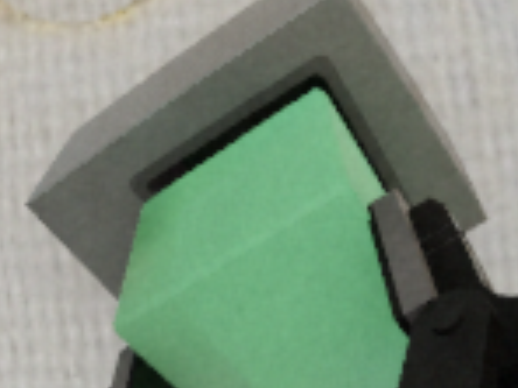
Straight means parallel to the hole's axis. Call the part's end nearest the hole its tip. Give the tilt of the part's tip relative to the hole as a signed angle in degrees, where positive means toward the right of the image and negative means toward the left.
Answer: -3°

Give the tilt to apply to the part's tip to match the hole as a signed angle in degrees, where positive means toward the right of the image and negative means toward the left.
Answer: +3°

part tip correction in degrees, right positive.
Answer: 3
